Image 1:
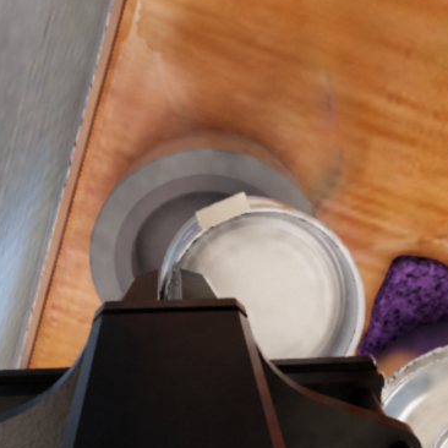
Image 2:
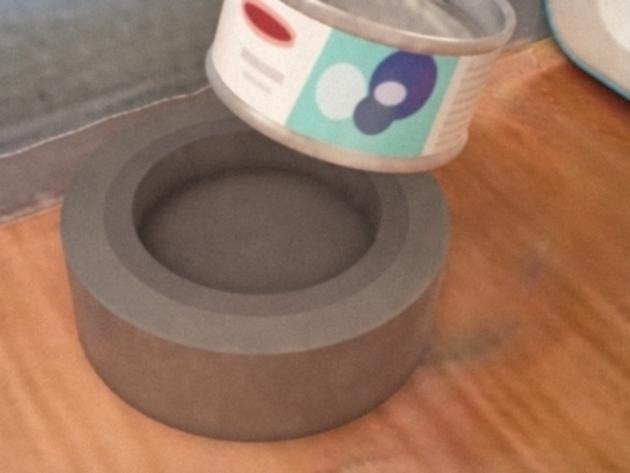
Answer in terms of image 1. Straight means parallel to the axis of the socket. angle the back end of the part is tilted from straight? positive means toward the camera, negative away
+14°
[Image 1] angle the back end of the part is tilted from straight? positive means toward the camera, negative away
+14°
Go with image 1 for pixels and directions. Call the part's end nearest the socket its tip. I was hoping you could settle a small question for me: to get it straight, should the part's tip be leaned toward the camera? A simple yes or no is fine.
Yes
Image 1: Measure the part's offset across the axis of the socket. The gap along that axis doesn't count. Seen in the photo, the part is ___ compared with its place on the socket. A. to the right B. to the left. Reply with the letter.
A
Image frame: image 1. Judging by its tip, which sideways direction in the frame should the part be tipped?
Right
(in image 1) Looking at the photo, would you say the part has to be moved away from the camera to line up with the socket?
Yes
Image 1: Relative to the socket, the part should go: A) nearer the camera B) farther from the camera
B
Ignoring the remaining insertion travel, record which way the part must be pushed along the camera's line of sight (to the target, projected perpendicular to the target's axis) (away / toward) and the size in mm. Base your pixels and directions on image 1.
Away, 9.6 mm
